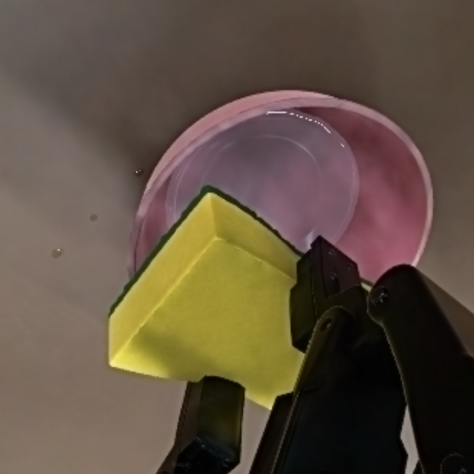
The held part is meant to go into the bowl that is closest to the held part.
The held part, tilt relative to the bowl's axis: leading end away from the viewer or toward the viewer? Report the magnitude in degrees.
3 deg toward

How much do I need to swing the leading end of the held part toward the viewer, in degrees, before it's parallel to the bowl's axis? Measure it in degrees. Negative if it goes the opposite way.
-3

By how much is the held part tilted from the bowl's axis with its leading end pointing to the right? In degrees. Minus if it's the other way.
3

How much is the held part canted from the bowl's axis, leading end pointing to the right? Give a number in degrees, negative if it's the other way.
3

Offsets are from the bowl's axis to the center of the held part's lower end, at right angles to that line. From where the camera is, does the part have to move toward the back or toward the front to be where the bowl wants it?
front
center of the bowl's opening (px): [288, 256]
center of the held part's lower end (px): [255, 295]
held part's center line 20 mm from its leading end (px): [265, 330]
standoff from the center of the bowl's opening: 11.0 mm
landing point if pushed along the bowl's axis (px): [249, 279]
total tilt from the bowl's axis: 4 deg
